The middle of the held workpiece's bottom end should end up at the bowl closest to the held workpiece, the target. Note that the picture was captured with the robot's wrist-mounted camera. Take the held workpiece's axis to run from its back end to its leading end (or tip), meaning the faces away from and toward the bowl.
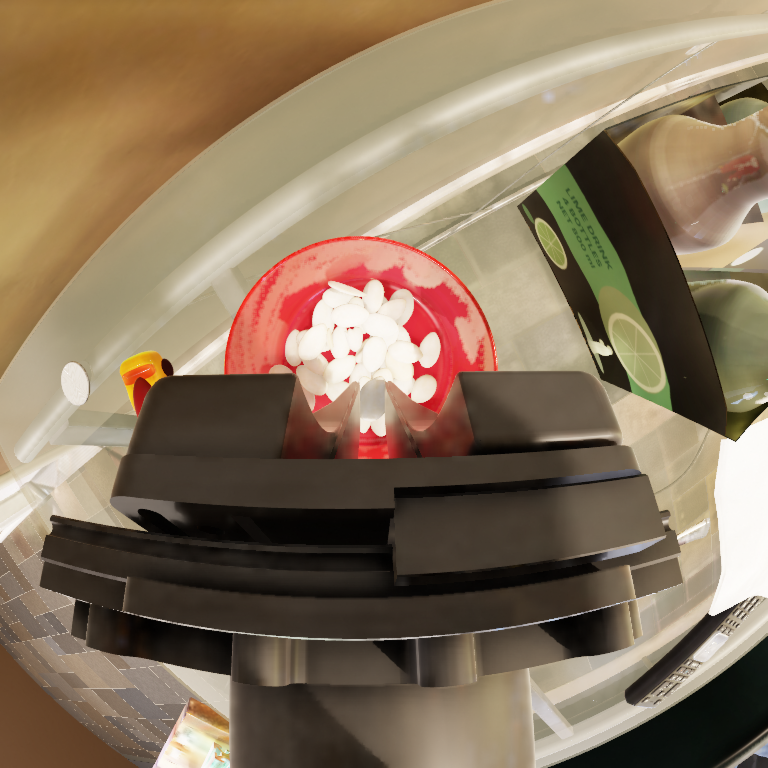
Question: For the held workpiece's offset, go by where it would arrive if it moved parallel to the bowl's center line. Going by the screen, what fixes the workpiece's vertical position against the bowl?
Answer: Bring it higher

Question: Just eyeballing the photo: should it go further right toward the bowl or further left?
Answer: It should go further left.

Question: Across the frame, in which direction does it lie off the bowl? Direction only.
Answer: right
